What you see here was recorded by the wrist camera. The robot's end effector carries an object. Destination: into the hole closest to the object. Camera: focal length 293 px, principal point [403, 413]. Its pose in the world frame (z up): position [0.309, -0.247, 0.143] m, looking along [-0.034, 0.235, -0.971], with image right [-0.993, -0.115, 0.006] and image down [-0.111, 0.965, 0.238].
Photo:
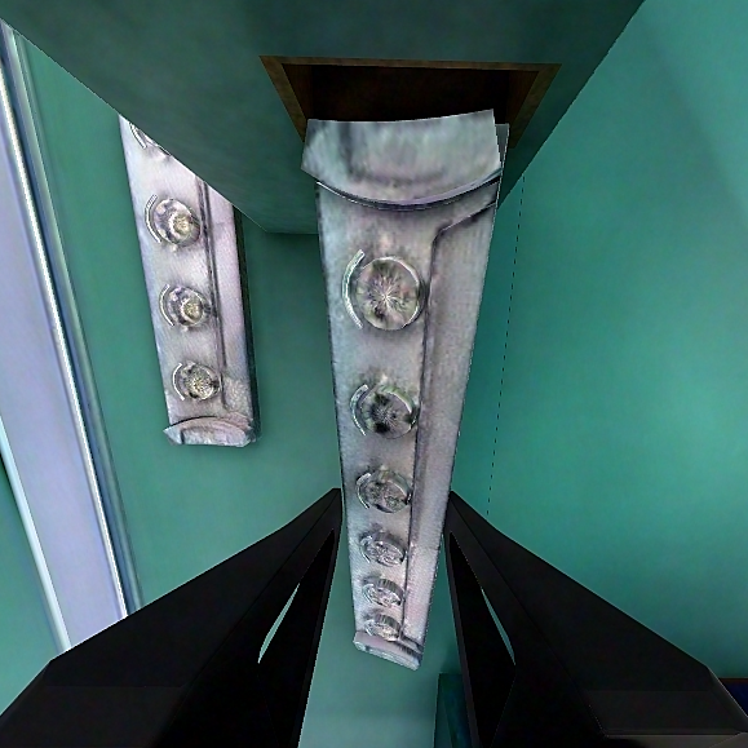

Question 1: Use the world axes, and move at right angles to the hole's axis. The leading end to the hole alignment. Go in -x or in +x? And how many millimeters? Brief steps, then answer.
Move right ≈ 0.8 mm, along [-1.00, -0.09, 0.00]
Move away from the camera ≈ 3.7 mm, along [0.00, 0.00, -1.00]
x: 0.8 × -1.0 + 3.7 × 0.0 = -0.8 mm
Final answer: -x, 0.8 mm
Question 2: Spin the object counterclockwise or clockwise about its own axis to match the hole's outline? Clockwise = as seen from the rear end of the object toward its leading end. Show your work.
Across its leading end, its midline runs from [314, 131] to [509, 122]
Matched to the hole, that would run from [304, 122] to [505, 131]
So it's rolled about 15° counterclockwise
Final answer: clockwise
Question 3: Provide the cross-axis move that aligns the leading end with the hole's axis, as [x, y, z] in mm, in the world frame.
[-0.8, -0.1, -3.7]
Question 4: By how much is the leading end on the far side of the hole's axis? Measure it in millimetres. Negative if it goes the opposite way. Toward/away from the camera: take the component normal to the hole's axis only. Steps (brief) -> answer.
Leading end at [404, 126], hole at [409, 110]
Gap along the axis ≈ 5.0 mm
Pushed straight in, it lands at [405, 94]
Its miss has a component of 15.2 px toward the camera
Scale that way ≈ 4.13 px/mm
Offset = 15.2 / 4.13 = 3.7 mm
Final answer: -3.7
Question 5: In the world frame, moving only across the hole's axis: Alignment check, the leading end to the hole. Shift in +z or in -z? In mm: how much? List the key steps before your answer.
Move right ≈ 0.8 mm, along [-1.00, -0.09, 0.00]
Move away from the camera ≈ 3.7 mm, along [0.00, 0.00, -1.00]
z: 0.8 × 0.0 + 3.7 × -1.0 = -3.7 mm
Final answer: -z, 3.7 mm
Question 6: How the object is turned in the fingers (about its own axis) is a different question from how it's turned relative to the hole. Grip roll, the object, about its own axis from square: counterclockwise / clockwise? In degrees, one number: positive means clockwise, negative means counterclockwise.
-16
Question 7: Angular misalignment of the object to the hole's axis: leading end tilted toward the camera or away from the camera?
toward
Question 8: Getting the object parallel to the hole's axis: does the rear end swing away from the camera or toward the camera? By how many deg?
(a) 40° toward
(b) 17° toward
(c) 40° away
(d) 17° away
b
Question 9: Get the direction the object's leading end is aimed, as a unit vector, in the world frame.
[0.08, -0.95, 0.29]
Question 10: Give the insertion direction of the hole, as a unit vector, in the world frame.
[0.09, -1.00, 0.00]
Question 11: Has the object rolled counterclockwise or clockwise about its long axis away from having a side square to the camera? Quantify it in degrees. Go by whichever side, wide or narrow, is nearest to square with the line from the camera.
counterclockwise, 16°
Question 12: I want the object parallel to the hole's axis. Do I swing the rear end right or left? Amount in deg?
0°
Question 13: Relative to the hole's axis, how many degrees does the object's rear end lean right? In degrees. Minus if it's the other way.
0
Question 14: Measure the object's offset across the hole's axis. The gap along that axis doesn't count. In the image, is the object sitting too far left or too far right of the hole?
Left
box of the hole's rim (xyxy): [281, 63, 539, 144]
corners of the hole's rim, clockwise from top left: [281, 63], [539, 70], [503, 144], [314, 138]
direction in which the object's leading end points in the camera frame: [0.03, -0.86, -0.51]
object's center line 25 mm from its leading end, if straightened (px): [401, 270]
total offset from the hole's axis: 3.8 mm
